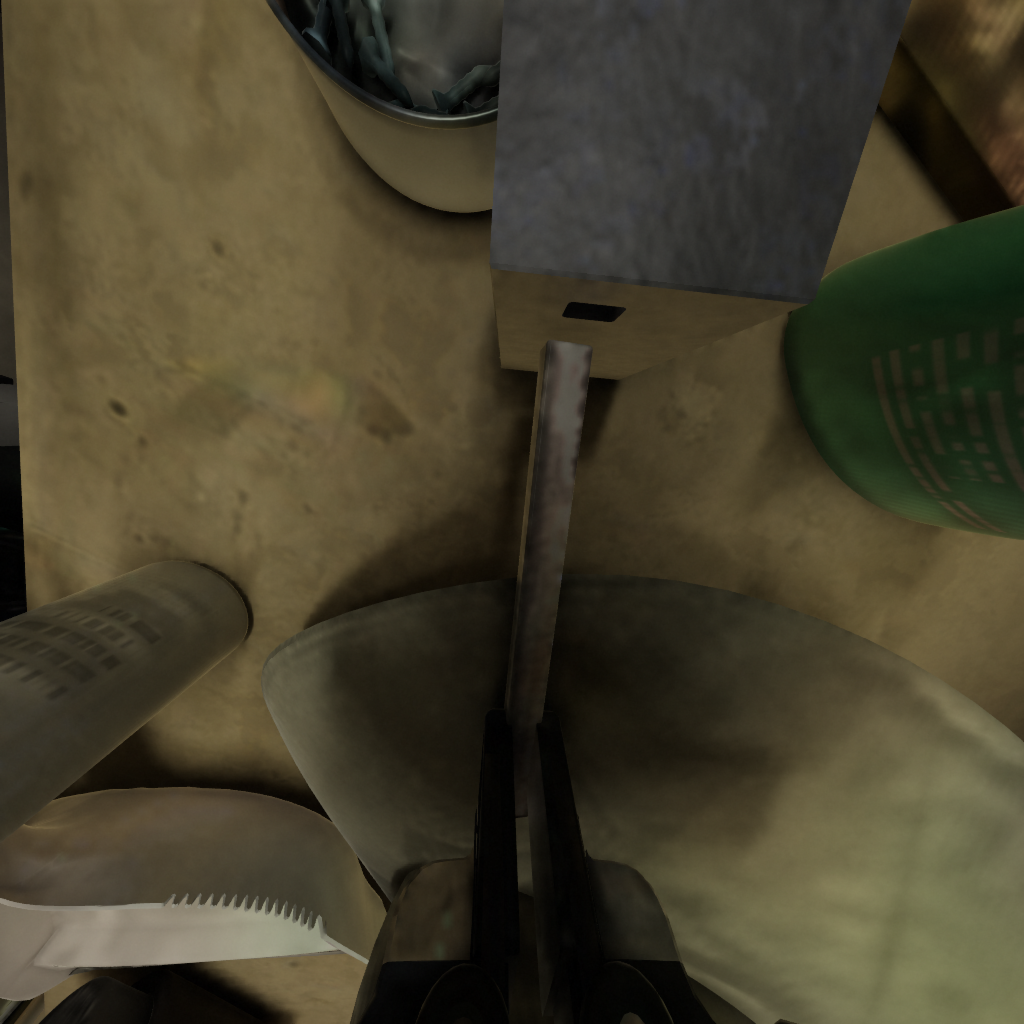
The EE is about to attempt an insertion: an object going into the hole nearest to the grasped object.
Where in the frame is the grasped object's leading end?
(566, 346)

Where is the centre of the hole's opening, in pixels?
(592, 312)

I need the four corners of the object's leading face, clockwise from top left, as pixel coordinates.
(547, 337), (595, 344), (582, 354), (539, 348)

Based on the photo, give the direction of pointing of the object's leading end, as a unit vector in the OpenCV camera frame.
[0.09, -0.97, -0.23]

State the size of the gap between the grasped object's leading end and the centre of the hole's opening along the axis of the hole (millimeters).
5.2

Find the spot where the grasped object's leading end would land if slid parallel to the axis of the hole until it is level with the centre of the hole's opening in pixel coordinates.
(570, 315)

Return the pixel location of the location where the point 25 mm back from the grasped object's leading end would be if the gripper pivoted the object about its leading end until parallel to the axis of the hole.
(549, 477)

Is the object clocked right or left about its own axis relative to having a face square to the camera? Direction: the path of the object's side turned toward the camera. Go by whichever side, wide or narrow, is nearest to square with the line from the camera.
right

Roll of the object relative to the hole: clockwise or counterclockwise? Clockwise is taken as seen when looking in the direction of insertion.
clockwise

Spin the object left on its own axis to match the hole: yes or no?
yes

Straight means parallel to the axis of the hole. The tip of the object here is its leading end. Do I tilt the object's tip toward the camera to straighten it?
Yes.

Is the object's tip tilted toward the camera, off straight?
No.

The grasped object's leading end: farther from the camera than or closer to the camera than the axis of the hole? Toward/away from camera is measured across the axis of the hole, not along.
farther

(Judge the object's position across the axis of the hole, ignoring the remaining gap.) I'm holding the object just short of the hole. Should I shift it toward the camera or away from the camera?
I should shift it toward the camera.

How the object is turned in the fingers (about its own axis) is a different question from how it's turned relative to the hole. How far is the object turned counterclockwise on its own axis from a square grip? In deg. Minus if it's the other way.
-6

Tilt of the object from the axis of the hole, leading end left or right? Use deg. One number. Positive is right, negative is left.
0
